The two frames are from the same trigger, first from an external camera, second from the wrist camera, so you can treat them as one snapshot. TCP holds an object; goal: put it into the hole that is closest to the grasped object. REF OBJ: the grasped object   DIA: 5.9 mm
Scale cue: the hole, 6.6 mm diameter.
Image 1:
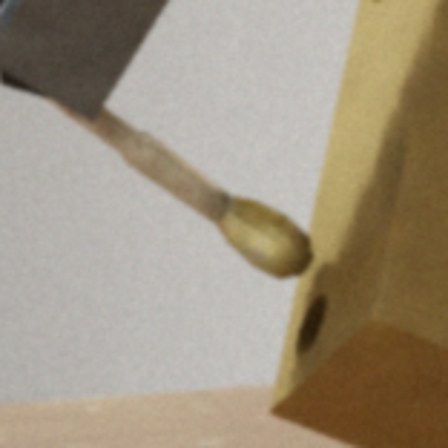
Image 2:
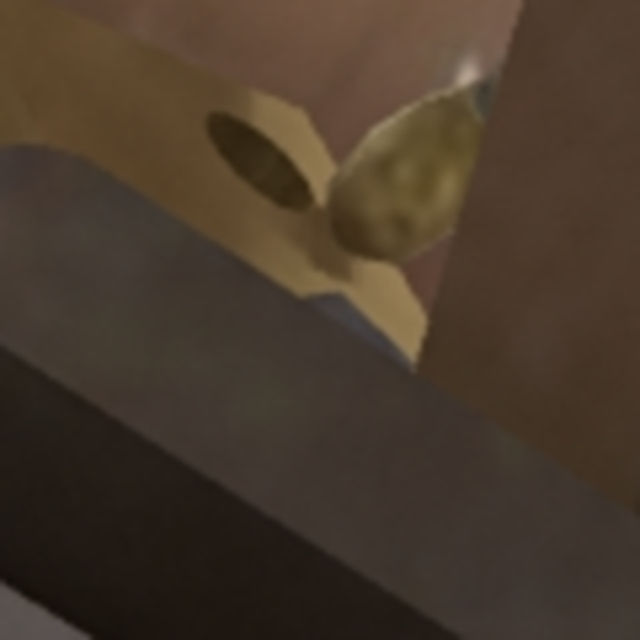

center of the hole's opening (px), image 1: (311, 325)
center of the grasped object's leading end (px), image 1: (305, 266)
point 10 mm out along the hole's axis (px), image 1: (219, 288)
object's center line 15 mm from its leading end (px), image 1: (188, 183)
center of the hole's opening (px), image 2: (260, 162)
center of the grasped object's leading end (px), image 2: (355, 243)
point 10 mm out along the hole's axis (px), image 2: (398, 9)
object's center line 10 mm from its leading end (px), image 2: (478, 100)
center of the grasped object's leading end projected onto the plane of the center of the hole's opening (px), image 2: (334, 266)
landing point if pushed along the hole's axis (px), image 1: (318, 271)

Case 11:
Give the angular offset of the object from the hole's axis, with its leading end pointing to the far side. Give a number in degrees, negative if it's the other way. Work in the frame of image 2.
14

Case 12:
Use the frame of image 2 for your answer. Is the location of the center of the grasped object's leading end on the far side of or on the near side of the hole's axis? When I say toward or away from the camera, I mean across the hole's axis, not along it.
near side

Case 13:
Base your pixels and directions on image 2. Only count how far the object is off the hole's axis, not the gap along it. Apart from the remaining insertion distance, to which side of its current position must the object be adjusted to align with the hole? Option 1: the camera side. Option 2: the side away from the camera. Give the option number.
2

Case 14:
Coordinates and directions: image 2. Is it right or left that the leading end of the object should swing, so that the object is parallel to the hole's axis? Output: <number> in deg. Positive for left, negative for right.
2

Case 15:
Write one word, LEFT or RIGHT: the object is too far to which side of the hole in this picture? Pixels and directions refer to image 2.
RIGHT

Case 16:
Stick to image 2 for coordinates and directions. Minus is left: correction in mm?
-5.8 mm

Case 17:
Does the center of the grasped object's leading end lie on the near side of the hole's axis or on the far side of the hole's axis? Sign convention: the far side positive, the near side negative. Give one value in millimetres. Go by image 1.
4.5

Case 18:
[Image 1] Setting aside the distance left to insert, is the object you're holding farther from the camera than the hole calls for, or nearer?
Farther

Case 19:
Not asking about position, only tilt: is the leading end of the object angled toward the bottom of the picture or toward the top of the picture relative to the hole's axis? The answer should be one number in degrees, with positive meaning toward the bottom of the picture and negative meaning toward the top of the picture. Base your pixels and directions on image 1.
13

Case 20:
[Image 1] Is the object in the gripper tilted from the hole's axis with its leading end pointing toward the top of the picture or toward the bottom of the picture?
down
